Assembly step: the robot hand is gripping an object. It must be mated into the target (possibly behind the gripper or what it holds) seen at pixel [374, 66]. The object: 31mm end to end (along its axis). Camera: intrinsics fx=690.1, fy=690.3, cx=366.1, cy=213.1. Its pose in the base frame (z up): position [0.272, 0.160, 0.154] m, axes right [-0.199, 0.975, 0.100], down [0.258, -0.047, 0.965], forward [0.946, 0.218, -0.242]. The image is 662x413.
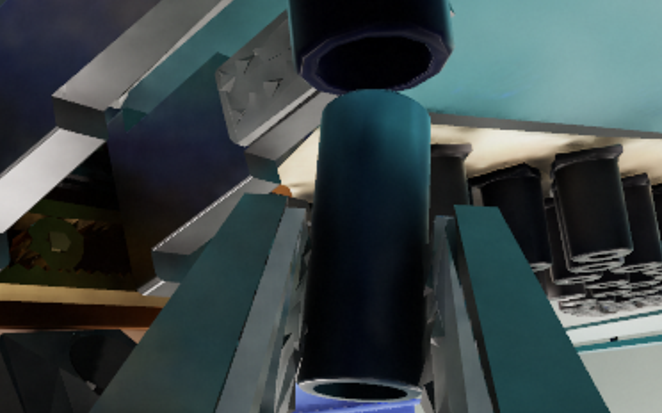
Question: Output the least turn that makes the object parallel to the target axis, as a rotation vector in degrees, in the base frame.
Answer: [-11, 8, 0]
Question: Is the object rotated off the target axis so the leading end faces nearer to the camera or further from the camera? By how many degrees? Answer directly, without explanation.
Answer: Further, 11 degrees
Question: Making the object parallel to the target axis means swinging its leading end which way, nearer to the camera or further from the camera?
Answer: Nearer
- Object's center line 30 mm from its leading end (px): (360,381)
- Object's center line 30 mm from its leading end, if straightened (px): (405,385)
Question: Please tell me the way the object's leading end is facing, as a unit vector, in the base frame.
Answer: [0.14, 0.19, -0.97]
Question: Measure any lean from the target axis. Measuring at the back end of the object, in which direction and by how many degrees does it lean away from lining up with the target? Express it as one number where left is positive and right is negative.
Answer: +8°
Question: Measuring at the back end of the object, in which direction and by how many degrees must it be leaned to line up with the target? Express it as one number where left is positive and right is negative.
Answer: -8°
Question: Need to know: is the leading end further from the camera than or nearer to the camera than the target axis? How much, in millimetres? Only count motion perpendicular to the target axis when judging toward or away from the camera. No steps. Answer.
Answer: Nearer, 1 mm
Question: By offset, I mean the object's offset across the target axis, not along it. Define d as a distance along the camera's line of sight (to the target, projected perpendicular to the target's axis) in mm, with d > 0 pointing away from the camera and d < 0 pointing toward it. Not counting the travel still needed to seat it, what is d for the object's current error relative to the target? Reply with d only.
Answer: -1
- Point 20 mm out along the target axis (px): (392,229)
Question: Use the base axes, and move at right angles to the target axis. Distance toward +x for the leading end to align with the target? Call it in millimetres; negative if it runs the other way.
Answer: 1
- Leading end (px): (376,117)
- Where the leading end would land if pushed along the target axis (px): (369,62)
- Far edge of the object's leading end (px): (377,145)
